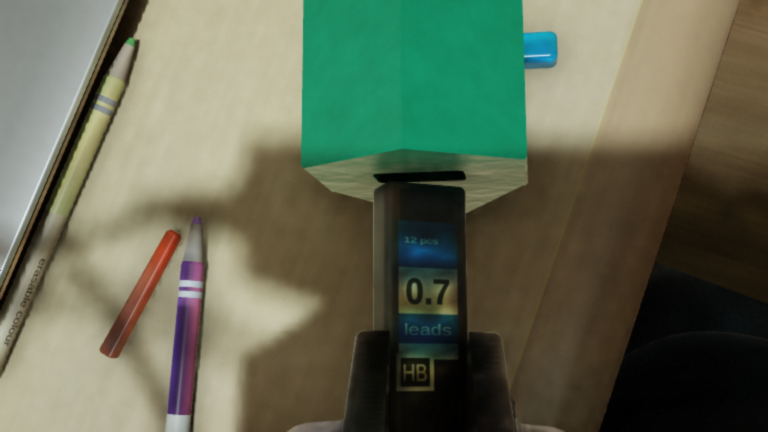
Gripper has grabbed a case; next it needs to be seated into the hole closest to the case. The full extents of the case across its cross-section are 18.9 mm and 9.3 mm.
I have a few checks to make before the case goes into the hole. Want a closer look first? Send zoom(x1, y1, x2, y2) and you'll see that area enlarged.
zoom(230, 12, 650, 432)
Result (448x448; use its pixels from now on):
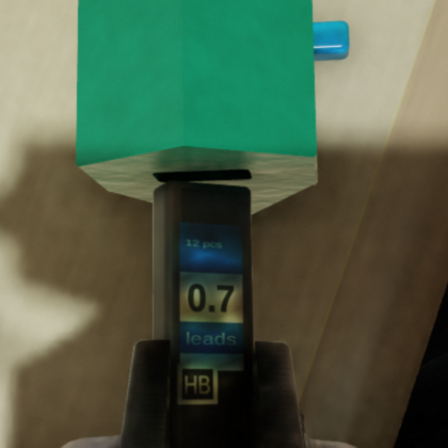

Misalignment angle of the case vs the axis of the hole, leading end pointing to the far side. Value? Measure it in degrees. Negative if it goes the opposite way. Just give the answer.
1

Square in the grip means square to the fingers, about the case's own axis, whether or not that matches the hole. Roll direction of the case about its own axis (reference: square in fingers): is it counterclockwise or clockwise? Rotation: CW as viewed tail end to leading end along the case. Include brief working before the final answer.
Across its leading end, its midline runs from (158, 183) to (243, 190)
Square in the fingers, that would run from (155, 187) to (248, 186)
So it's rolled about 23° clockwise
=> clockwise

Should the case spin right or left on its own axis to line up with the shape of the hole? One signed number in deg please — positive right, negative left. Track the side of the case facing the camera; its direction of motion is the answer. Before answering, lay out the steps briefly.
Across its leading end, its midline runs from (158, 183) to (243, 190)
Matched to the hole, that would run from (156, 188) to (247, 184)
So it's rolled about 31° right
=> -31

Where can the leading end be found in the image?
(201, 186)

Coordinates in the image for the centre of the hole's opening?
(202, 176)

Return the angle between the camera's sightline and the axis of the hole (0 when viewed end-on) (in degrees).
78

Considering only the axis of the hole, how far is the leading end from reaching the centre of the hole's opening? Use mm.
2.2 mm

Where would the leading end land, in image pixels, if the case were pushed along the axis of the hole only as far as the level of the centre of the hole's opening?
(201, 176)
